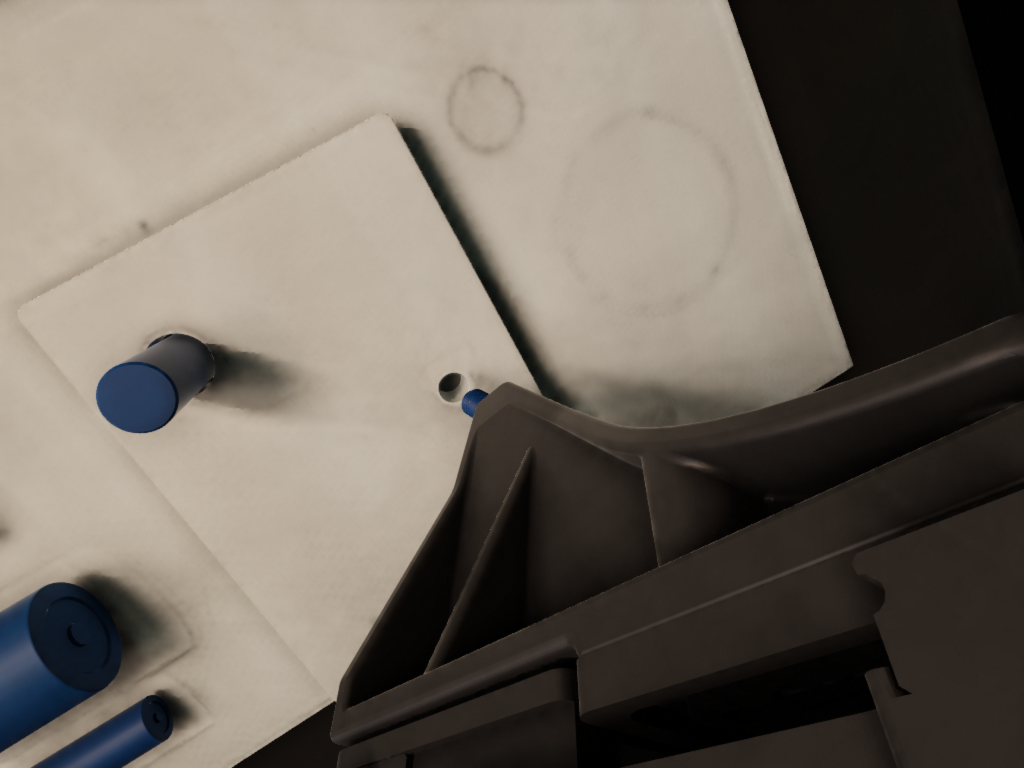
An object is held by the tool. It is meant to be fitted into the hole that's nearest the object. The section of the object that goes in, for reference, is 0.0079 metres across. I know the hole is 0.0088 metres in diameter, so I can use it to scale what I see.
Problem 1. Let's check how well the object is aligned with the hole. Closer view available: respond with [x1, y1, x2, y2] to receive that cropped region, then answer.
[420, 330, 520, 430]
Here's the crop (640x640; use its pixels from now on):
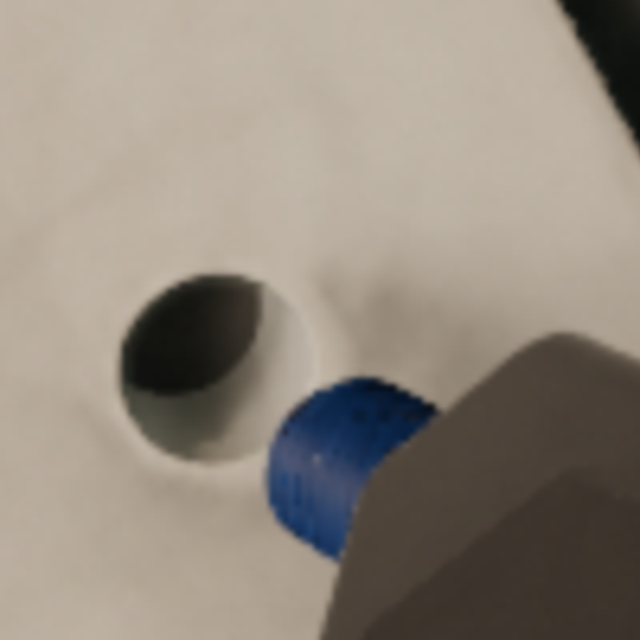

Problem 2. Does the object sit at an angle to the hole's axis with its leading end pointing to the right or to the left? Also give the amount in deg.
Can't tell exactly from this view: probably between 34 degrees left and 3 degrees left. A closer look or another angle would help.

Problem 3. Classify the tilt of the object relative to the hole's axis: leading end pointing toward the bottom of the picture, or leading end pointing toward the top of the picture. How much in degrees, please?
Hard to tell from this view: somewhere between 6 degrees up and 25 degrees down. I'd look again from closer, or from another side.

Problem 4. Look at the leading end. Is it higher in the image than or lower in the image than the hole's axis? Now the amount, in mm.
Lower, 1.2 mm

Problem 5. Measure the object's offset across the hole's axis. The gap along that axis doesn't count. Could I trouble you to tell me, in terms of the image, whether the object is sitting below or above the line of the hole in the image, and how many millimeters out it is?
Below, 1.2 mm

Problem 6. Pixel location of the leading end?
(348, 462)

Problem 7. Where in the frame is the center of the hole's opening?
(217, 370)

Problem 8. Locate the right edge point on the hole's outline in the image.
(313, 364)

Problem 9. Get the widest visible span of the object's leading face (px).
183 px

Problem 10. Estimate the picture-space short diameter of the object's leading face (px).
160 px

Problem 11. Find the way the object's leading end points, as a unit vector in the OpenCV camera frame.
[-0.45, -0.20, 0.87]

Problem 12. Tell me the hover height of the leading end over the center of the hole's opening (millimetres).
13.4 mm

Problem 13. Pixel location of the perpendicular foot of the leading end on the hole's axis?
(268, 440)

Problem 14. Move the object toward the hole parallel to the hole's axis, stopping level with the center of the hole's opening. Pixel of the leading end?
(292, 391)

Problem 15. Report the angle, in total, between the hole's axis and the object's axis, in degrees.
12 degrees
